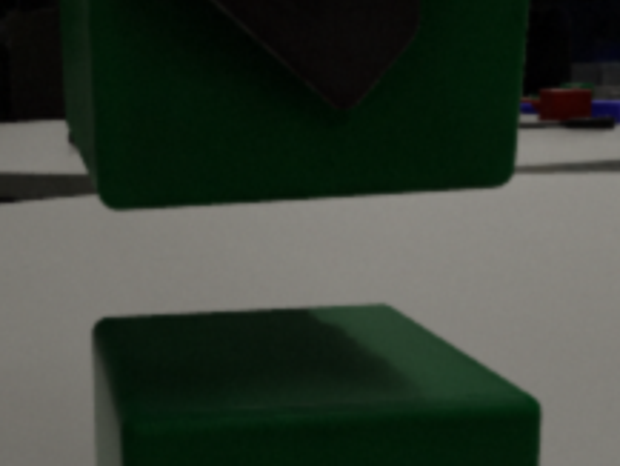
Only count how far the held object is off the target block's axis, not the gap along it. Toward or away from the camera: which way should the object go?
Toward the camera
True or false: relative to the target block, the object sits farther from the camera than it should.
True
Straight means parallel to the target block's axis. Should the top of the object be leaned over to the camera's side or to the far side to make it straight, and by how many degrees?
To the far side, 8 degrees.
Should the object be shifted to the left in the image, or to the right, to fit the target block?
It should be shifted to the right.
